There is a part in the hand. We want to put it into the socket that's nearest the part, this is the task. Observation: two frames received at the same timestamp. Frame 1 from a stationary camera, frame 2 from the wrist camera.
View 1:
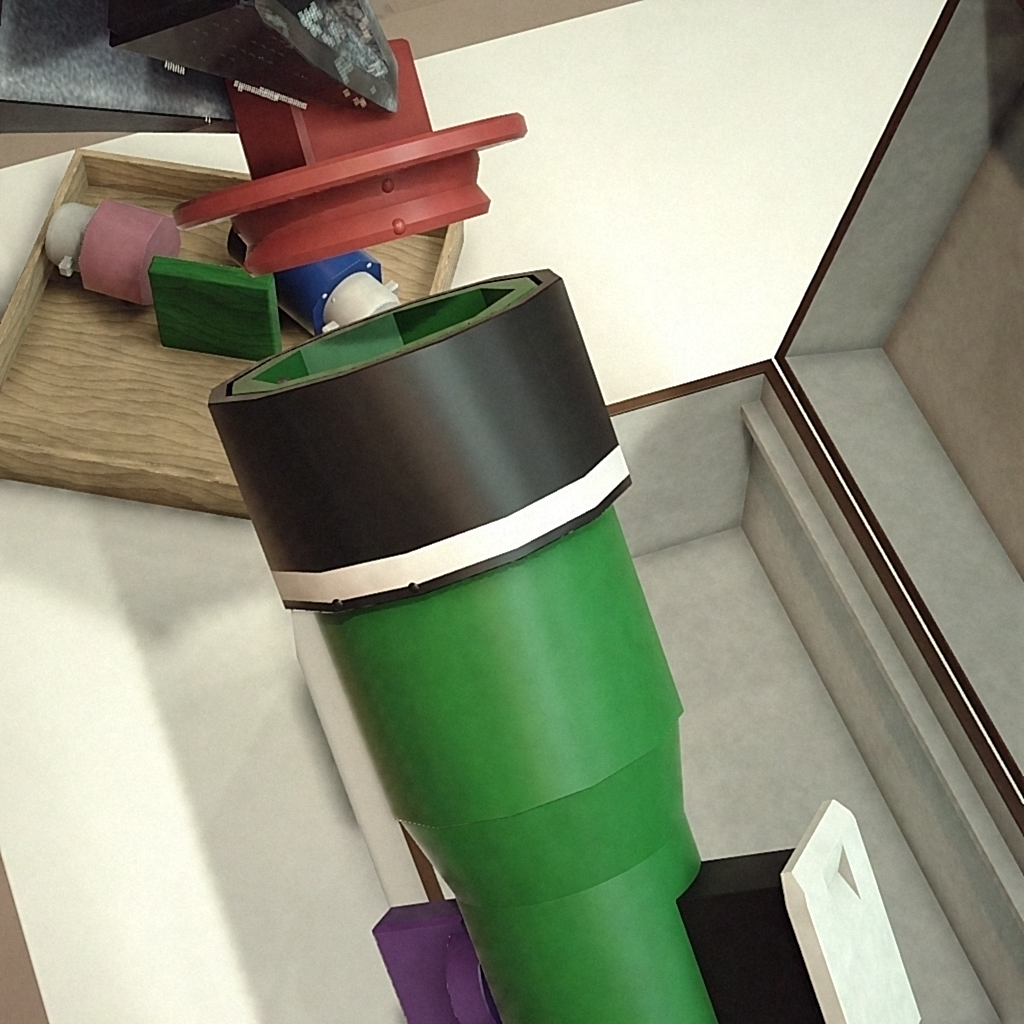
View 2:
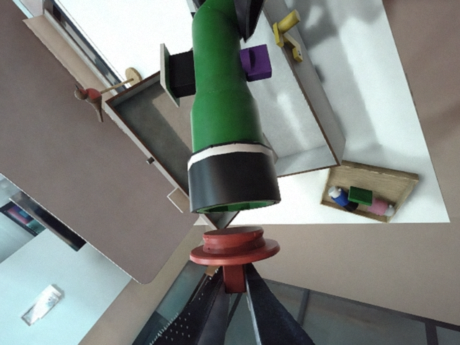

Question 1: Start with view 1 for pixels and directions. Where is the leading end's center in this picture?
(370, 245)

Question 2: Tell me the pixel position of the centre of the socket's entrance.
(383, 333)

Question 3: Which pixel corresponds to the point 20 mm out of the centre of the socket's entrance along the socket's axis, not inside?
(341, 217)

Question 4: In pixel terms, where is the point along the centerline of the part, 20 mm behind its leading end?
(336, 122)

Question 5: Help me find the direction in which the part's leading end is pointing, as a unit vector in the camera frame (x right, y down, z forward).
[0.26, 0.95, 0.14]

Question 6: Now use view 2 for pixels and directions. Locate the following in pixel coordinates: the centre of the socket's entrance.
(236, 207)

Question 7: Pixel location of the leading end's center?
(233, 230)

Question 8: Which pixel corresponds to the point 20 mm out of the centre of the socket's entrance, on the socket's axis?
(239, 238)

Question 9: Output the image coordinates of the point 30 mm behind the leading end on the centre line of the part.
(237, 278)

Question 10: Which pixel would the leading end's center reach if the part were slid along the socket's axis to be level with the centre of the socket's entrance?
(230, 208)

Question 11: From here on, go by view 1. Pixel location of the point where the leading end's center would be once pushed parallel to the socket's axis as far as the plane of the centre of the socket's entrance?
(401, 329)

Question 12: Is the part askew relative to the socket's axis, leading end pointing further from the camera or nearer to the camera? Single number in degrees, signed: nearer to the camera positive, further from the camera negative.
4

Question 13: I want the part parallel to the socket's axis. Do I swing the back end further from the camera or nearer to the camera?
Nearer

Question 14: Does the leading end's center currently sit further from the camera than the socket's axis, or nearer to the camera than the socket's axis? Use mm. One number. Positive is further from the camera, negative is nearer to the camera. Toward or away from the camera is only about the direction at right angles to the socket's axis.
-2.3

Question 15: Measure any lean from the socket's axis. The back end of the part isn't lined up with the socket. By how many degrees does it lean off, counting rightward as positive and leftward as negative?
+4°

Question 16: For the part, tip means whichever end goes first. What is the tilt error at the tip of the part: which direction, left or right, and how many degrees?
Left, 4°

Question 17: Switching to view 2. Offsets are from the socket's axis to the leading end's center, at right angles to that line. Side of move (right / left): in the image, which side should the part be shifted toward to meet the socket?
Right

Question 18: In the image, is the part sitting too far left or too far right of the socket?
Left
